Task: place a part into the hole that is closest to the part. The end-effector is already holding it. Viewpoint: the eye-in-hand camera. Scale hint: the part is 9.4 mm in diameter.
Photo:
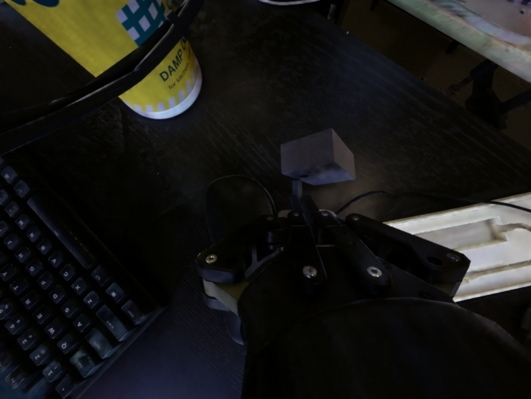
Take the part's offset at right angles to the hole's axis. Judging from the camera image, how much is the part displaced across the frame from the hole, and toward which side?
7 mm toward the left
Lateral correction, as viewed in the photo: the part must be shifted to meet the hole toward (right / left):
Right
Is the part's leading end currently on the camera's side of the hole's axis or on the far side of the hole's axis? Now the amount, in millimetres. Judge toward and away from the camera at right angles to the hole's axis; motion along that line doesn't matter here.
Unclear from this view: probably between 6 mm to the camera's side and 11 mm to the far side. A closer look or another angle would help.
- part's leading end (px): (296, 178)
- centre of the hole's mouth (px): (303, 176)
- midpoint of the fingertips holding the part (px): (298, 204)
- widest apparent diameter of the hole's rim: 10 px
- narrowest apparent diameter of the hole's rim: 2 px
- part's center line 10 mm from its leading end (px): (297, 189)
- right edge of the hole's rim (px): (308, 175)
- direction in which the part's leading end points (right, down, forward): [-0.03, -0.99, 0.11]
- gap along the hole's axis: 3 mm
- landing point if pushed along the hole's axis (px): (296, 175)
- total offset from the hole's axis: 8 mm
